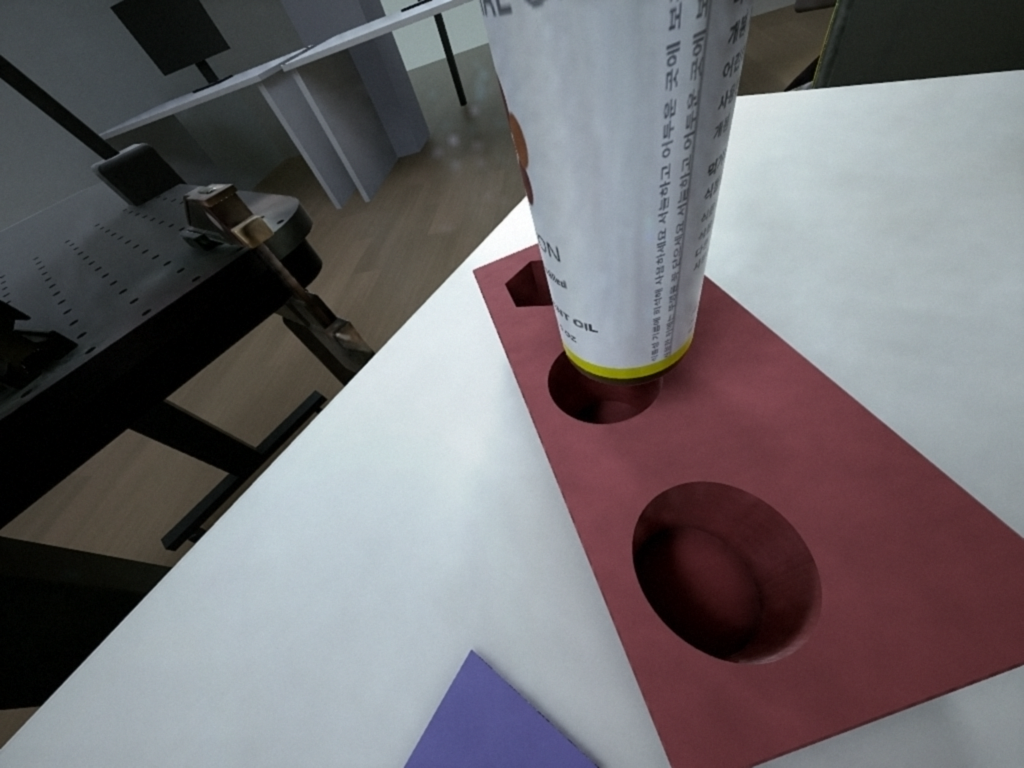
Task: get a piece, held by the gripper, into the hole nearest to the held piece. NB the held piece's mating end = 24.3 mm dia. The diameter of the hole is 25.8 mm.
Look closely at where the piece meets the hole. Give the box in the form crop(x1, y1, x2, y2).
crop(280, 0, 880, 600)
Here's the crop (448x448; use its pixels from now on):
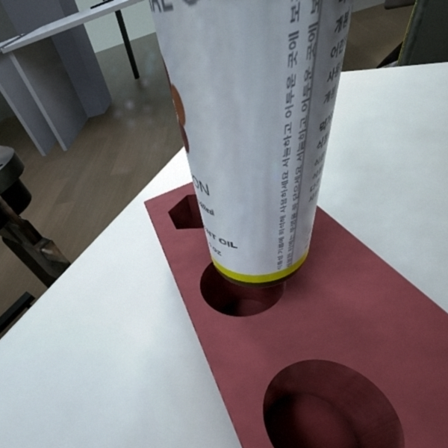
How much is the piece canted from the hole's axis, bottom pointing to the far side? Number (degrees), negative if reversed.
0
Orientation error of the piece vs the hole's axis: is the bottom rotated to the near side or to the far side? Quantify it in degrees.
0°
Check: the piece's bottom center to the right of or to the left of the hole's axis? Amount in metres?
0.0048 m right
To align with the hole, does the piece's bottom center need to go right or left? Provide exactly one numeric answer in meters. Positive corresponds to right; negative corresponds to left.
-0.0048
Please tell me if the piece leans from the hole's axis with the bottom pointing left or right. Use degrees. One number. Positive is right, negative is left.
0
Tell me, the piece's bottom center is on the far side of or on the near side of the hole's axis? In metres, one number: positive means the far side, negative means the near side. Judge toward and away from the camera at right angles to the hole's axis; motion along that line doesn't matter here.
-0.0007
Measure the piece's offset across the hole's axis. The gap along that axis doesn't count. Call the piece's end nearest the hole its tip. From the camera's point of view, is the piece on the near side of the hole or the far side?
The near side.
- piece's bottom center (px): (257, 254)
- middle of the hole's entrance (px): (240, 280)
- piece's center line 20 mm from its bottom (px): (255, 190)
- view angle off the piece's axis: 42°
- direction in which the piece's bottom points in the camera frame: [0.26, 0.58, 0.77]
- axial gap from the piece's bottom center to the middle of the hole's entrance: 0.0120 m
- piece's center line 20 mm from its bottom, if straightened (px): (256, 190)
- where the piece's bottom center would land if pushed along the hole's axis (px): (257, 281)
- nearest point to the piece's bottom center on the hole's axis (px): (238, 254)
